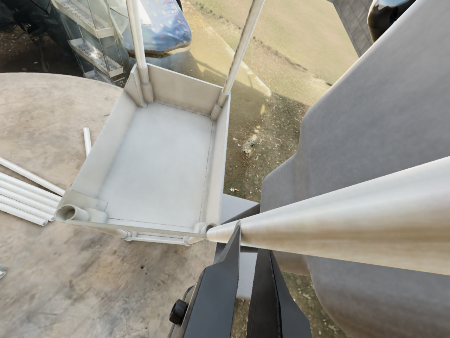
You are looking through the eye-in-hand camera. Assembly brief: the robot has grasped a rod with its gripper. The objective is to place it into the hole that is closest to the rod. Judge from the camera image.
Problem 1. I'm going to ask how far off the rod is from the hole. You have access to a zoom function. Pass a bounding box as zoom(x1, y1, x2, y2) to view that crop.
zoom(170, 200, 270, 300)
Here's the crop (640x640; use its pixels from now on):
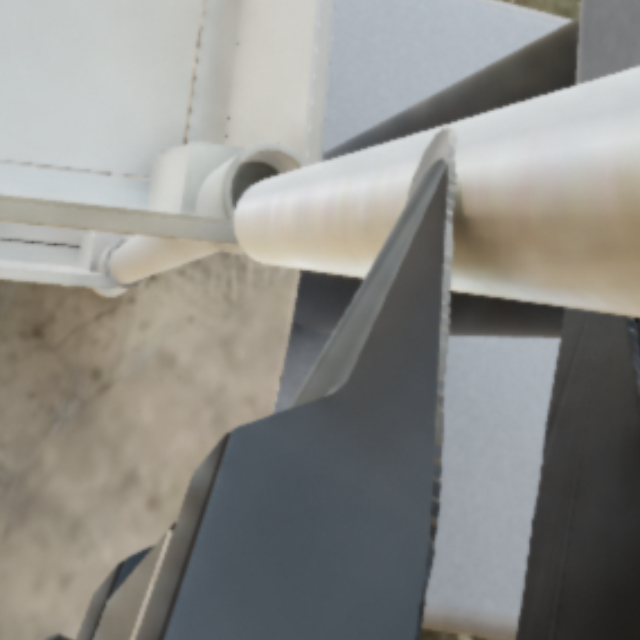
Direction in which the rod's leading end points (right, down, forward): [-0.23, 0.37, 0.90]

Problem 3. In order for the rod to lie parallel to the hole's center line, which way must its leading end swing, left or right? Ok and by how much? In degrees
3° left

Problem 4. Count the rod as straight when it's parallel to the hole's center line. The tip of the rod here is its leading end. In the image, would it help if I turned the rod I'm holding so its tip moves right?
No
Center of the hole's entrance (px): (270, 191)
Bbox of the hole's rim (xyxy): [231, 150, 308, 234]

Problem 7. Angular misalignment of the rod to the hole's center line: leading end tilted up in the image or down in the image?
Up

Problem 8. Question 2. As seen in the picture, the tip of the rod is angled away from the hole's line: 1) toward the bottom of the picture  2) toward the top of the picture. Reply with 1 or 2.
2

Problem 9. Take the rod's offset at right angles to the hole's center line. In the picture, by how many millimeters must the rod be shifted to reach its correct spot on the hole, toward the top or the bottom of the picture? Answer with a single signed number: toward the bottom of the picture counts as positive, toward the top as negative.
-6.2 mm

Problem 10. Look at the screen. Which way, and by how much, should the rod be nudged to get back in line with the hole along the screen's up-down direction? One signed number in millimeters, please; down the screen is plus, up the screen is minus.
-6.2 mm
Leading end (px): (273, 220)
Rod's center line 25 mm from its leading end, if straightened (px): (309, 206)
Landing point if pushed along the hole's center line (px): (258, 226)

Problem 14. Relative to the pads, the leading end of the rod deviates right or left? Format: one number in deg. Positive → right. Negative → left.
0

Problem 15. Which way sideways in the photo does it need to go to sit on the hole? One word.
right

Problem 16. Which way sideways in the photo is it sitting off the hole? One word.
left
